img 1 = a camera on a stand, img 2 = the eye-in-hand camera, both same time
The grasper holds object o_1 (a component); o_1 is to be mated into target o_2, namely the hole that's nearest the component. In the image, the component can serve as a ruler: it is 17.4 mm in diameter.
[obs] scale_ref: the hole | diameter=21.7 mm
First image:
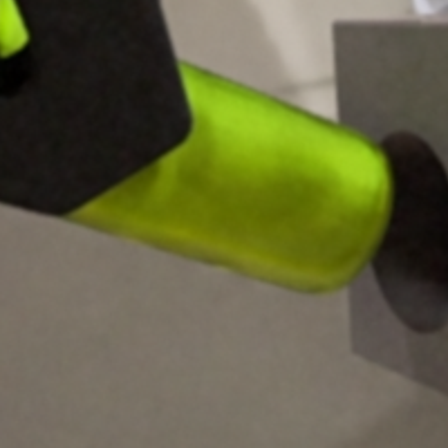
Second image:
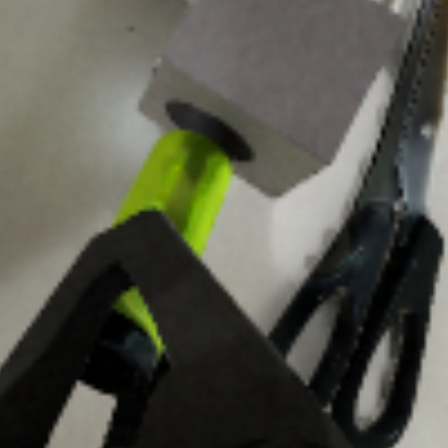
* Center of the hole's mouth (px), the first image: (411,232)
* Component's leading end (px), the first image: (347,218)
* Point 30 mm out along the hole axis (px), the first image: (132,277)
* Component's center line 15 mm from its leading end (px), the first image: (221,173)
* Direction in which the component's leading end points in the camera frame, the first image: [0.74, 0.33, 0.59]
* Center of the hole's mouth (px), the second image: (208,131)
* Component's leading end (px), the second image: (194,158)
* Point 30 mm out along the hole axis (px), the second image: (133,256)
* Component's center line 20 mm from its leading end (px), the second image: (159,233)
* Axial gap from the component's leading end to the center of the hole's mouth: 7 mm
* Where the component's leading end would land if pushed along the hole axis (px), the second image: (211,129)
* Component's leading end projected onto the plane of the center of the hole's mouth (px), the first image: (410,208)
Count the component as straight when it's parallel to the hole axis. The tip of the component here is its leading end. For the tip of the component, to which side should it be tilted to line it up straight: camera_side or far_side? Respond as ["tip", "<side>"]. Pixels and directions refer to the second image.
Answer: ["tip", "camera_side"]
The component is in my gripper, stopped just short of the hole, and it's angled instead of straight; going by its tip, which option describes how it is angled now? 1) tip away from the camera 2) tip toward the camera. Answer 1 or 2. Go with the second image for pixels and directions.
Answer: 1
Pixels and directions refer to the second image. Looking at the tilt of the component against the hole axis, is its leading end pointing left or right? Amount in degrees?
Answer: 4° left
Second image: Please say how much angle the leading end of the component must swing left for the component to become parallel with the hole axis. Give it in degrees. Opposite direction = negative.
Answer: -4
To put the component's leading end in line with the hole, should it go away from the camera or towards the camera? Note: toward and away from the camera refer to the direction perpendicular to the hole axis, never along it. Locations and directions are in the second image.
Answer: Away
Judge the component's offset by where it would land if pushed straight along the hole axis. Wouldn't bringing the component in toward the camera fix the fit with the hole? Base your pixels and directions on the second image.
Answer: No
